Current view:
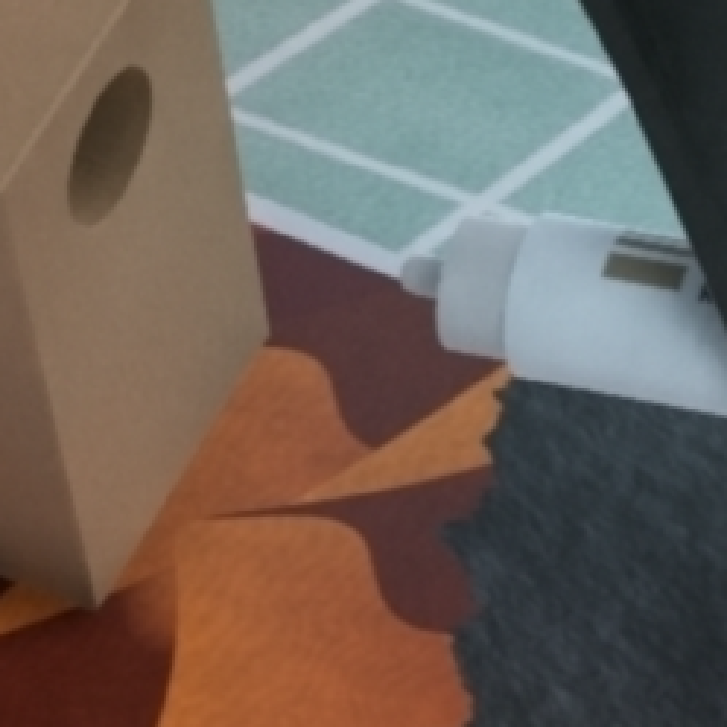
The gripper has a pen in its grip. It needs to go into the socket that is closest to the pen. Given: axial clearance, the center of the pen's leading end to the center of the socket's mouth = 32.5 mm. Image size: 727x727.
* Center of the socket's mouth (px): x=110, y=146
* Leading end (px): x=400, y=270
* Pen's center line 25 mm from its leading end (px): x=651, y=315
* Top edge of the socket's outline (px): x=139, y=66
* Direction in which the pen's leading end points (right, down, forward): [-0.95, -0.17, 0.28]
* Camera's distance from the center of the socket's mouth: 53.2 cm
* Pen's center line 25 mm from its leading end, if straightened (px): x=639, y=356
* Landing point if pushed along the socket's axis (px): x=99, y=161
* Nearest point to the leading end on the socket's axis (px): x=410, y=254
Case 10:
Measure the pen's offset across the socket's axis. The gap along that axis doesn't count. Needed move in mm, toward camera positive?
-1.3 mm
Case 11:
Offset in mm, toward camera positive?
1.3 mm
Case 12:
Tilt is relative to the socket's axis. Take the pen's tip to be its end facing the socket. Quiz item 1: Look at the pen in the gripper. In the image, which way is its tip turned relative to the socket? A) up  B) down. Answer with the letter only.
B
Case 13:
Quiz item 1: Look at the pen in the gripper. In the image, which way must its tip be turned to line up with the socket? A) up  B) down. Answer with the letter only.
A
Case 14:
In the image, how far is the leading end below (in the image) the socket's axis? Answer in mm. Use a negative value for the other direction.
1.7
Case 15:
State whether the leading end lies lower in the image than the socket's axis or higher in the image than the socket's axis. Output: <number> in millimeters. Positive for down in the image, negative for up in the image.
1.7
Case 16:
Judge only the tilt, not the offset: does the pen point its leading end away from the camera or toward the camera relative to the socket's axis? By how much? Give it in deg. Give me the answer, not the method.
0°
